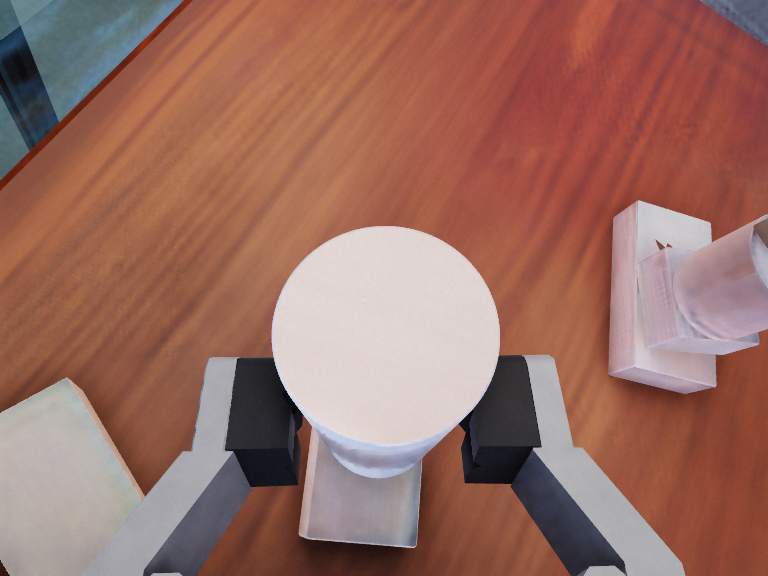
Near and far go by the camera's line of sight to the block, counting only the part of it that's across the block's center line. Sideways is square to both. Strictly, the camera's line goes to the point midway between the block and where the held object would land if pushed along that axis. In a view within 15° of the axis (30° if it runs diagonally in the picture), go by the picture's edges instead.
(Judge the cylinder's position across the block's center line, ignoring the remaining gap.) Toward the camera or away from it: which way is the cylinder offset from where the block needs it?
Away
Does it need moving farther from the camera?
No.
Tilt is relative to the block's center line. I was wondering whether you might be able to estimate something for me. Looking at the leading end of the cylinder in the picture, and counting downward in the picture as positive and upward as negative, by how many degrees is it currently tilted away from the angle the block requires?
+6°
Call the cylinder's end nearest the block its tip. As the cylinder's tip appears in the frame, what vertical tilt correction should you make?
Tip tilted up
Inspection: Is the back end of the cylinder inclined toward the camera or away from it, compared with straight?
The back end is inclined 12° toward the camera.
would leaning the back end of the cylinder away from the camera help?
yes
